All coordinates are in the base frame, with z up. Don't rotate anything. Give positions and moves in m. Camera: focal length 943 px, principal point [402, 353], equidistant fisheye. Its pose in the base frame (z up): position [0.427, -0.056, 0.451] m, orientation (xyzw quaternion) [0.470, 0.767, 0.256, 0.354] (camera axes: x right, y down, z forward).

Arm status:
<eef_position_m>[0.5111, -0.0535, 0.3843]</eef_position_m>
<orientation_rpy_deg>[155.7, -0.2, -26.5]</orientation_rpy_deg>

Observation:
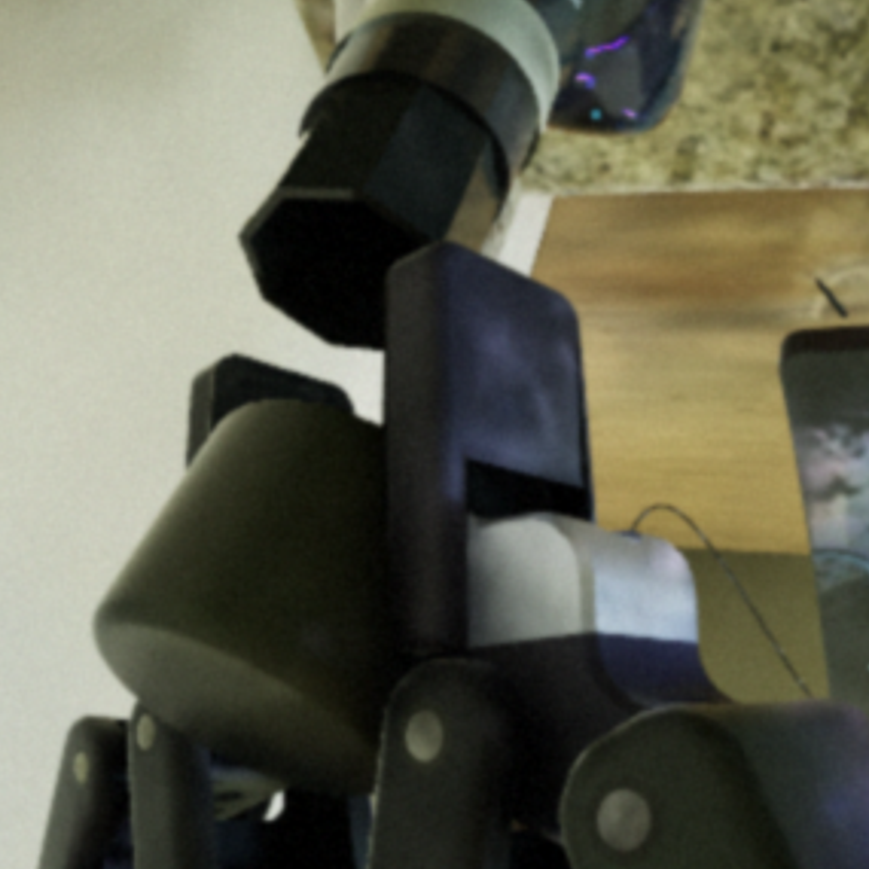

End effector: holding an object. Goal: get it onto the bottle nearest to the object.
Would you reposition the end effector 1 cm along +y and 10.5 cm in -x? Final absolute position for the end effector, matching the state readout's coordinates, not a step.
[0.4061, -0.0435, 0.3843]
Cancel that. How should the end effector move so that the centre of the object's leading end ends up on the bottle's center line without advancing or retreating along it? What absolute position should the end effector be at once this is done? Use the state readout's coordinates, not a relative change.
[0.5050, -0.0644, 0.3843]
